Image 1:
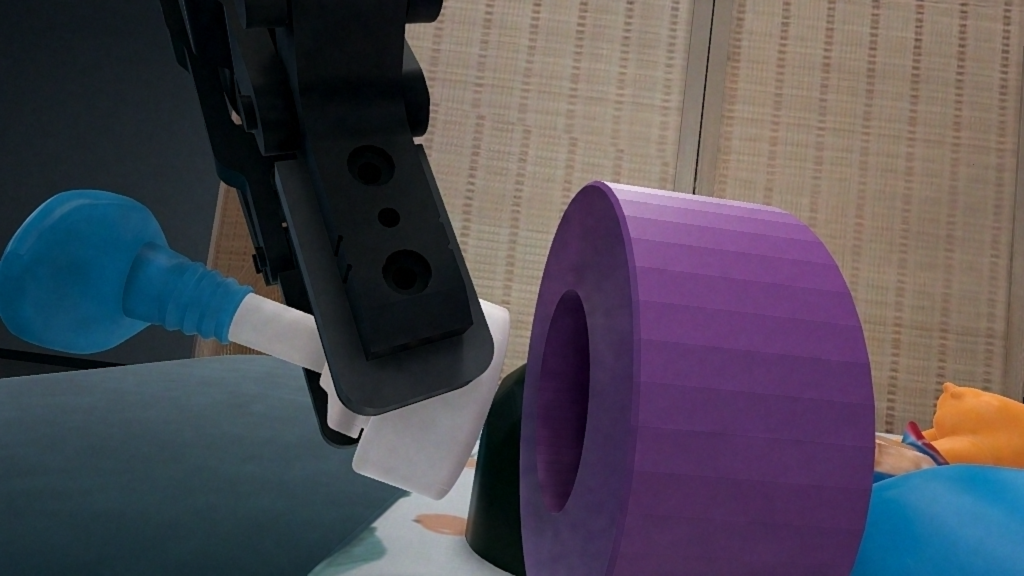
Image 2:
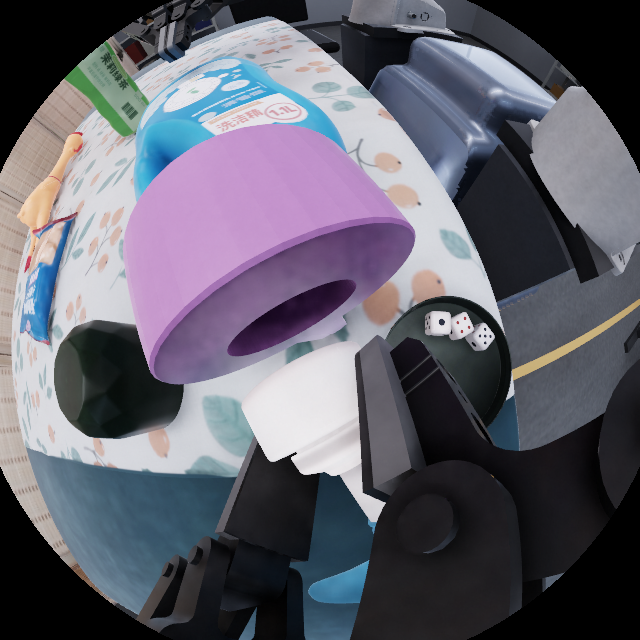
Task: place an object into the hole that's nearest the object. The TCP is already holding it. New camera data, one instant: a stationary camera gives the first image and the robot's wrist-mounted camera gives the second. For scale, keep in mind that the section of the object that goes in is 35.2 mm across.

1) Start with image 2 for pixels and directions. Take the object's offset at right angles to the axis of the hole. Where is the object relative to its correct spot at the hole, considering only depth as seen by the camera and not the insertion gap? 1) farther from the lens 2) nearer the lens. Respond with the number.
1
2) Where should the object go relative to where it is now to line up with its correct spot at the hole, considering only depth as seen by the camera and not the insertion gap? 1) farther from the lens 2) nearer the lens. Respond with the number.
2
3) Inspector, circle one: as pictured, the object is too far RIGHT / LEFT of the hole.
Left
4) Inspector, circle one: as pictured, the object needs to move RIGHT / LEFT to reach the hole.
Right
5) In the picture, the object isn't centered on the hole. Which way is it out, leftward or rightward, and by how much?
Leftward, 5.6 mm
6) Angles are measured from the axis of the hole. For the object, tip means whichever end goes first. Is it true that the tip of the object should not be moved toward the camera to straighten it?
No
